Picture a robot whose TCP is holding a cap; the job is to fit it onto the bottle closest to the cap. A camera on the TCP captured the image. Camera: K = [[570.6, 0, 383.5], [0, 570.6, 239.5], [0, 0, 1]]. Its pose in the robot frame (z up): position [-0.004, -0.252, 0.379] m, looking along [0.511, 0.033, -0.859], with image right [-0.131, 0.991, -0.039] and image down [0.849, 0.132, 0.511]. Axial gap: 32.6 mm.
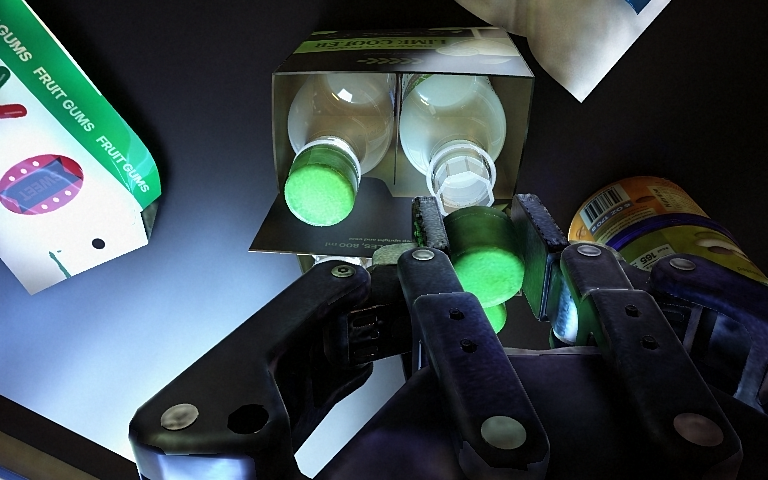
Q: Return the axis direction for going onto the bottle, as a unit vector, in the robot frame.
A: [0.00, 0.00, -1.00]
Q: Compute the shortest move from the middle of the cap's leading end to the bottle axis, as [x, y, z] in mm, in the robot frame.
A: [2.1, 0.5, 0.0]
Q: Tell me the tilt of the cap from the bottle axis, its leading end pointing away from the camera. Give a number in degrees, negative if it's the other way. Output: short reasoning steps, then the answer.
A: If it were straight, the cap would be seen about 31° from end-on
It's seen about 41° from end-on
Its rear end leans 41 - 31 = 10° away from the camera, so its leading end points towards the camera
Answer: -10
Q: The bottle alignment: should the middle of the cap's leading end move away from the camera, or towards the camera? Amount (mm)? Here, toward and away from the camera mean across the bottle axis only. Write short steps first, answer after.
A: Leading end at (473, 239), bottle at (464, 197)
Gap along the axis ≈ 32.6 mm
Pushed straight on, it lands at (464, 192)
Its miss has a component of 5.4 px towards the camera
Scale that way ≈ 2.54 px/mm
Offset = 5.4 / 2.54 = 2.1 mm
Answer: Away, 2.1 mm
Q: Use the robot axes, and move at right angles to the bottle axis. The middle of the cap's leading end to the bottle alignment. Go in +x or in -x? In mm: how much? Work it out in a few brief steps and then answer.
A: Move right ≈ -0.3 mm, along [-0.36, 0.93, 0.00]
Move away from the camera ≈ 2.1 mm, along [0.93, 0.36, 0.00]
x: -0.3 × -0.36 + 2.1 × 0.93 = 2.1 mm
Answer: +x, 2.1 mm
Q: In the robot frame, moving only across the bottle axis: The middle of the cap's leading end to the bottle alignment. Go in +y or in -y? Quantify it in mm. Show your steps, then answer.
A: Move right ≈ -0.3 mm, along [-0.36, 0.93, 0.00]
Move away from the camera ≈ 2.1 mm, along [0.93, 0.36, 0.00]
y: -0.3 × 0.93 + 2.1 × 0.36 = 0.5 mm
Answer: +y, 0.5 mm
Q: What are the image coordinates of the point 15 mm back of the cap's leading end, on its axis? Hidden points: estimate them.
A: (481, 273)
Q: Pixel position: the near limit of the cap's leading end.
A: (467, 206)
